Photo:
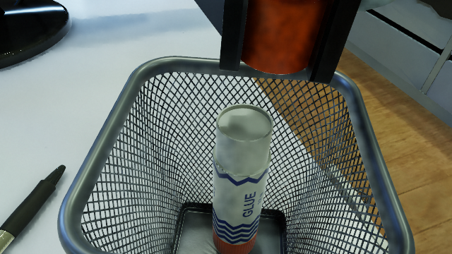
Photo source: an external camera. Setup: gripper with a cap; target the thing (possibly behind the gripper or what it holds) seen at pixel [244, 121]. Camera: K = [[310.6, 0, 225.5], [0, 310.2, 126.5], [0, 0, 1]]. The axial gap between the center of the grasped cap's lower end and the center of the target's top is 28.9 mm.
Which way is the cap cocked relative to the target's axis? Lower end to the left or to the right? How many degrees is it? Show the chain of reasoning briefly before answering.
Lower end at [272, 51]
10 mm back along its center line: [278, 26]
If it were straight, that would be at [277, 25]
The difference has a component of 1.6 px to the right
At about 3.01 px/mm, that's 1.6 / 3.01 = 0.5 mm
Its top leans asin(0.5 / 10) = 3° that way, so its lower end points to the left
So: 3° left

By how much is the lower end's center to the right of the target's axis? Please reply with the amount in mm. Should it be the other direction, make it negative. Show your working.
Lower end at [272, 51], target at [244, 121]
Gap along the axis ≈ 28.9 mm
Pushed straight on, it lands at [263, 112]
Its miss has a component of 17.7 px to the right
Scale that way ≈ 2.42 px/mm
Offset = 17.7 / 2.42 = 7.3 mm
So: 7.3

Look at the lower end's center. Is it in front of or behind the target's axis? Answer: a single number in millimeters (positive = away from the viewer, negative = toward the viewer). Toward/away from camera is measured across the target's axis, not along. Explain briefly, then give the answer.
Lower end at [272, 51], target at [244, 121]
Gap along the axis ≈ 28.9 mm
Pushed straight on, it lands at [263, 112]
Its miss has a component of 10.7 px away from the viewer
Scale that way ≈ 1.59 px/mm
Offset = 10.7 / 1.59 = 6.7 mm
So: 6.7
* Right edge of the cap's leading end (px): [310, 57]
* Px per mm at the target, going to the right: 2.5
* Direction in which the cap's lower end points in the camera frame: [-0.08, 0.69, 0.72]
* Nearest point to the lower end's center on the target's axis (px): [250, 59]
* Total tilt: 4°
